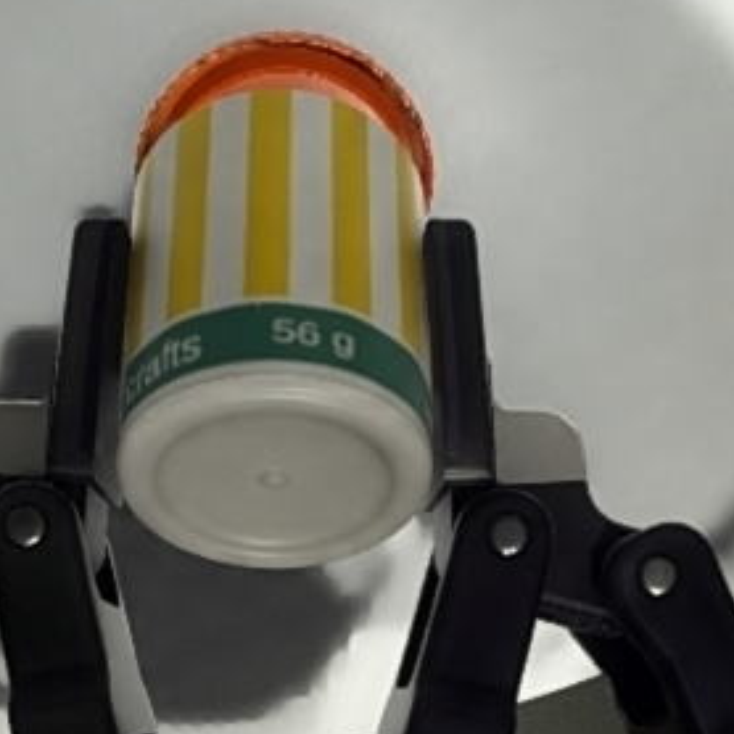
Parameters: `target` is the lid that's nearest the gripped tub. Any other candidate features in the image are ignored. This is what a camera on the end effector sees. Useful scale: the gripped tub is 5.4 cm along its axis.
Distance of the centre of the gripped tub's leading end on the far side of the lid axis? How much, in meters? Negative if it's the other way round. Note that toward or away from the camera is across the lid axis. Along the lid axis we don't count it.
0.0002
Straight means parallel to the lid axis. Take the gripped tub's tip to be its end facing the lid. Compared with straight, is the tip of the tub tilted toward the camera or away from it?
The tip is tilted 13.4° toward the camera.
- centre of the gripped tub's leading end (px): (278, 214)
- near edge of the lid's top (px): (287, 66)
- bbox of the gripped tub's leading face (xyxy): [134, 88, 422, 318]
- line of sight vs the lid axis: 22.5 degrees
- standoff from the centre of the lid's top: 0.0114 m
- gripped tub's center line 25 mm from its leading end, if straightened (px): (276, 289)
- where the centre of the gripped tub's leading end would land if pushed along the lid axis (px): (279, 186)
